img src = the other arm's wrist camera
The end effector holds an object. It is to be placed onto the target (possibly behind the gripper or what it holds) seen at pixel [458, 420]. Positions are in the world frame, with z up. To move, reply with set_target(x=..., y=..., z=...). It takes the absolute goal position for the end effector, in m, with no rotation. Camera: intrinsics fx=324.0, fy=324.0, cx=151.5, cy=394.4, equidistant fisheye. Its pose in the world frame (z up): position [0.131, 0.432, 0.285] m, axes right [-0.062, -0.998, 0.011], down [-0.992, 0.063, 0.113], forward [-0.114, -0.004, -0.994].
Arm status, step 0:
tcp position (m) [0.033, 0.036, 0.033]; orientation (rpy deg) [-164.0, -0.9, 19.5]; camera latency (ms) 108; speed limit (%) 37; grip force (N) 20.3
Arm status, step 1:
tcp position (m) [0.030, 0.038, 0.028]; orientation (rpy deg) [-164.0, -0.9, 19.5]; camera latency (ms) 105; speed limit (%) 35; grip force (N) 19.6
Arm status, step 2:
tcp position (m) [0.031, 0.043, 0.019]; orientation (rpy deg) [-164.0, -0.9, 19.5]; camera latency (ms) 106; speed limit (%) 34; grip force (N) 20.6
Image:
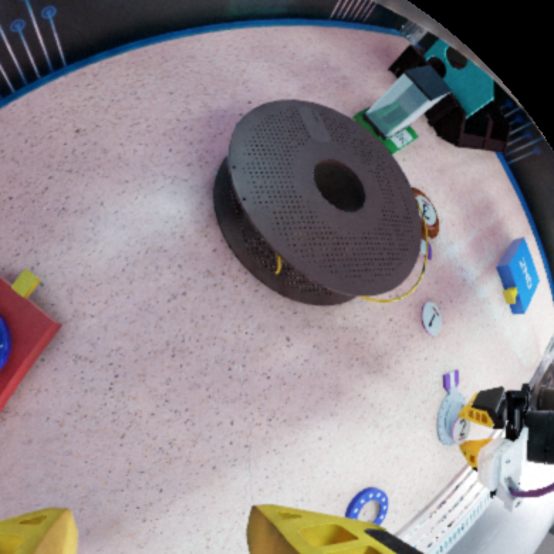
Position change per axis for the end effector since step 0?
[-0.002, 0.007, -0.014]
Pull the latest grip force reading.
20.6 N
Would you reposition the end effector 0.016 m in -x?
set_target(x=0.015, y=0.043, z=0.019)
